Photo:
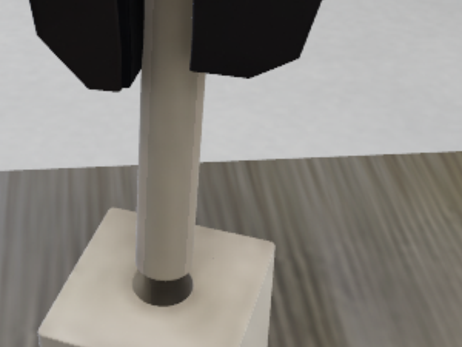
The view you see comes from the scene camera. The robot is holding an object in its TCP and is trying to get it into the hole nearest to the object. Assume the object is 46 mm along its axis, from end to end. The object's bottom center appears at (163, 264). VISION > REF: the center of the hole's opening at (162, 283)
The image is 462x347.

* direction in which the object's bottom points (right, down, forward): [-0.01, 0.87, 0.50]
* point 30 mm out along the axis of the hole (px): (158, 123)
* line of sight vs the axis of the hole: 45°
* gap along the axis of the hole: 4.2 mm
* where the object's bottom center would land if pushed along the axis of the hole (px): (164, 284)
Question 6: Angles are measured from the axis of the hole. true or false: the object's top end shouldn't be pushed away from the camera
true
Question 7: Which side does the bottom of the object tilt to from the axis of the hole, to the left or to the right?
left
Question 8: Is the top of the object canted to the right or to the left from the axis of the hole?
right
